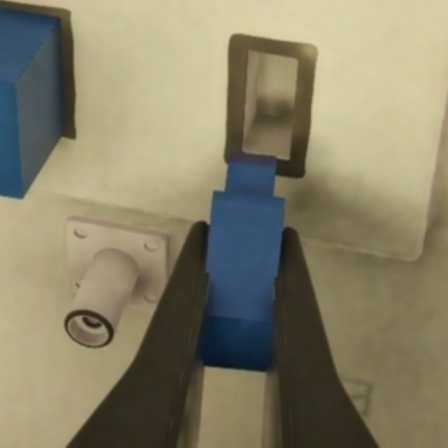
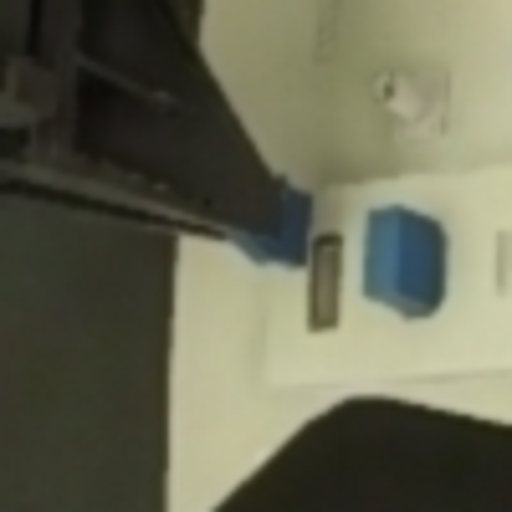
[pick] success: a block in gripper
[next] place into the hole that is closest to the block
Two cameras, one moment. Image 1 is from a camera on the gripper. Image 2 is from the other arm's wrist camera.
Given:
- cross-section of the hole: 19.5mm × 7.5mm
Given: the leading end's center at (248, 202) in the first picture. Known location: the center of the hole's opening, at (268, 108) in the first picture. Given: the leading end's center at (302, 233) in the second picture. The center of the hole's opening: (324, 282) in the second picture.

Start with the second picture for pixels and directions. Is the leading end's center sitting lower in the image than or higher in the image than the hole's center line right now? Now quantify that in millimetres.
9.4 mm higher
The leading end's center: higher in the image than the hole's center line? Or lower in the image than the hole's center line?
higher
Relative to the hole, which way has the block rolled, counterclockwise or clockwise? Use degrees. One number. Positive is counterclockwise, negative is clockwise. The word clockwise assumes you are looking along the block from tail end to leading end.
-2
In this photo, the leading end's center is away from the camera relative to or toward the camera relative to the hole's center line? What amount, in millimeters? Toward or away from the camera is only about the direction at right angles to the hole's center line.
2.6 mm away
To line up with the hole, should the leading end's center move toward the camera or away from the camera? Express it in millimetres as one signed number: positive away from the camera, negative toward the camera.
-2.6
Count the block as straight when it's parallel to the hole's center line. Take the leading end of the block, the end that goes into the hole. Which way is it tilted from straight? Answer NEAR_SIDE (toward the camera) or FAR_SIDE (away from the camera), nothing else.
NEAR_SIDE
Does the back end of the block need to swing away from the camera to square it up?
No
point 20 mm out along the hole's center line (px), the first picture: (237, 199)
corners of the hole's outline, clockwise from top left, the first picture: (246, 49), (298, 58), (289, 165), (240, 156)
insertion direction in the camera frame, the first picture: [0.21, -0.54, 0.82]
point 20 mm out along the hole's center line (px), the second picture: (270, 260)
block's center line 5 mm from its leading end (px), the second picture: (287, 227)
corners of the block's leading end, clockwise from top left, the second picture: (299, 198), (313, 195), (306, 268), (292, 270)
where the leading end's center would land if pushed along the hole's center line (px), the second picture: (327, 243)
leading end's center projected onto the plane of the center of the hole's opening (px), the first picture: (261, 160)
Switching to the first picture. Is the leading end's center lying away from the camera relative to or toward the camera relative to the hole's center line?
away
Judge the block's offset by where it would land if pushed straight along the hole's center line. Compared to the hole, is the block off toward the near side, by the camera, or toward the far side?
Toward the far side, 9.7 mm.
